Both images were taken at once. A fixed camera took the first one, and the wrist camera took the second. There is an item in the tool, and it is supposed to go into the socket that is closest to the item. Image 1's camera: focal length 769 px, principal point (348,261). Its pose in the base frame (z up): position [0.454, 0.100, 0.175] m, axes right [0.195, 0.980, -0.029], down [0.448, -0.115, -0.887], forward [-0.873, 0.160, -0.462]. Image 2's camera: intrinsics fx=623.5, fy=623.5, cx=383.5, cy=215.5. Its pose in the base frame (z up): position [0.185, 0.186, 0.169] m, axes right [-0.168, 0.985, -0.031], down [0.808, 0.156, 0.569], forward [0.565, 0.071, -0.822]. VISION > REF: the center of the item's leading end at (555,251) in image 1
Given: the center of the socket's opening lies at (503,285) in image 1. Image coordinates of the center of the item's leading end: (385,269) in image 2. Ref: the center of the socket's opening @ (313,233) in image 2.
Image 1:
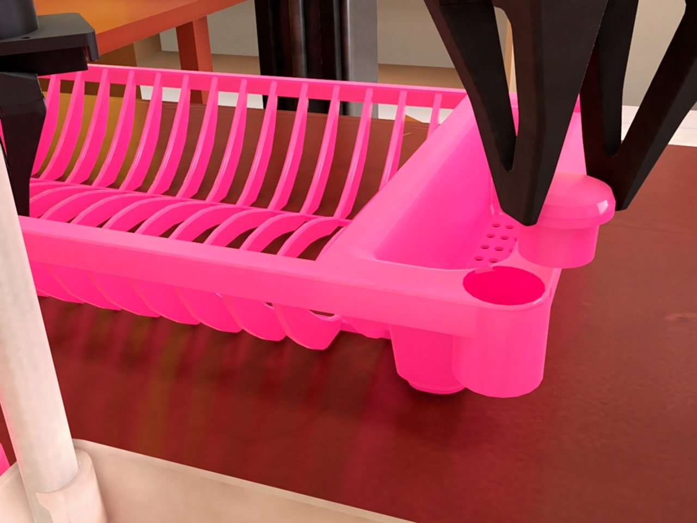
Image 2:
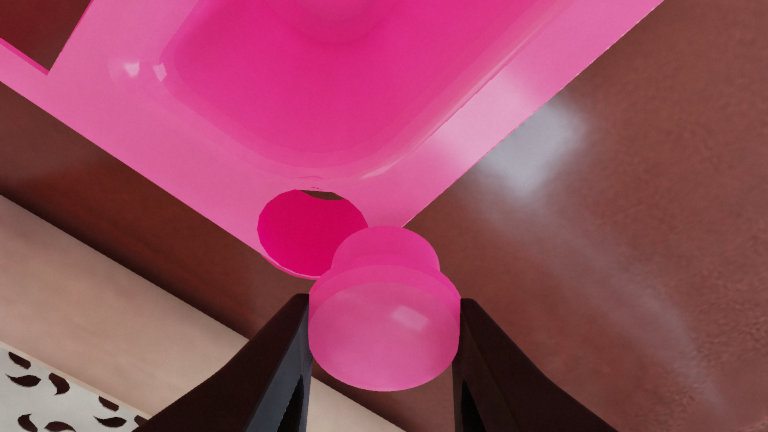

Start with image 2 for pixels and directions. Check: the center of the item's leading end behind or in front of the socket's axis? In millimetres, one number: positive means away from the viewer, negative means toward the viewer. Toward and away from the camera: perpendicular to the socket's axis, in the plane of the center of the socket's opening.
0.0
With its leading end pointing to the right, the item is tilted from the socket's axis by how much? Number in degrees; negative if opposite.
-0.5
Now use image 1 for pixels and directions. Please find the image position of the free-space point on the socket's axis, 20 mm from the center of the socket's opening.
(507,224)
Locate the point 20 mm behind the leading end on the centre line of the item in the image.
(562,188)
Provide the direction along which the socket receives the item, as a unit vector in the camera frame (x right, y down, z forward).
[0.03, 0.89, 0.46]
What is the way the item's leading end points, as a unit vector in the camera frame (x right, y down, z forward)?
[0.02, 0.89, 0.45]
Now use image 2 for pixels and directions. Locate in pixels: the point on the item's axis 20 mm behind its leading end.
(383,340)
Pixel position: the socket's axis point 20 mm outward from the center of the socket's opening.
(300,296)
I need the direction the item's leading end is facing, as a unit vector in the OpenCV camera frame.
[0.02, -0.56, 0.83]
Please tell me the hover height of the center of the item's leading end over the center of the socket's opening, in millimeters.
9.0 mm
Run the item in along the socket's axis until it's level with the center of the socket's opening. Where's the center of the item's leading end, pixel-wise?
(386,242)
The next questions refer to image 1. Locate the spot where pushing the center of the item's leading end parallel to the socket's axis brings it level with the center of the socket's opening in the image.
(552,278)
